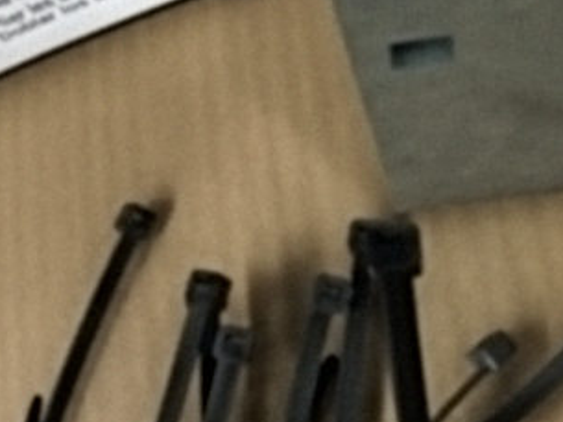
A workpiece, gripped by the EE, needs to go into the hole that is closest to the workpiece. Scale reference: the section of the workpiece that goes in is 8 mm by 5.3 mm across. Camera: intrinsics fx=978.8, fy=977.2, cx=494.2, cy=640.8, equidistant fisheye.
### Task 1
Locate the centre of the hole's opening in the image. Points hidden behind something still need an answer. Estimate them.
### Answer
(421, 52)

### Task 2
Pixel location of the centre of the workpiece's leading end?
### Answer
(389, 227)

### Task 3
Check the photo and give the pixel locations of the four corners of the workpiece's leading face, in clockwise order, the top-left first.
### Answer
(362, 226), (413, 212), (416, 228), (367, 241)

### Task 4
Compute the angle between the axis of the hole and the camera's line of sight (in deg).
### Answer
54.2

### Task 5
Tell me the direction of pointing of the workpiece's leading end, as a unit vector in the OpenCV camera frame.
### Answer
[-0.26, -0.96, 0.03]

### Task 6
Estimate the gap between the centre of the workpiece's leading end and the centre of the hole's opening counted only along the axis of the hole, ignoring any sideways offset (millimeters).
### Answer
29.6

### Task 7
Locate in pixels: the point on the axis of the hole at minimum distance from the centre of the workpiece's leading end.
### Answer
(442, 221)

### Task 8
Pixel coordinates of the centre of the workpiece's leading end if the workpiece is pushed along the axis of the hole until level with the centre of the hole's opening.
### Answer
(372, 58)

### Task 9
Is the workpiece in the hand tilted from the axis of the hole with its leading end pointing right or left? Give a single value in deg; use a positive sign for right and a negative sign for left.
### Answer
-8.2

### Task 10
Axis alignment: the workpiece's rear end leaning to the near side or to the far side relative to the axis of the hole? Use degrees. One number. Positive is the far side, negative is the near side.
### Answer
-1.2
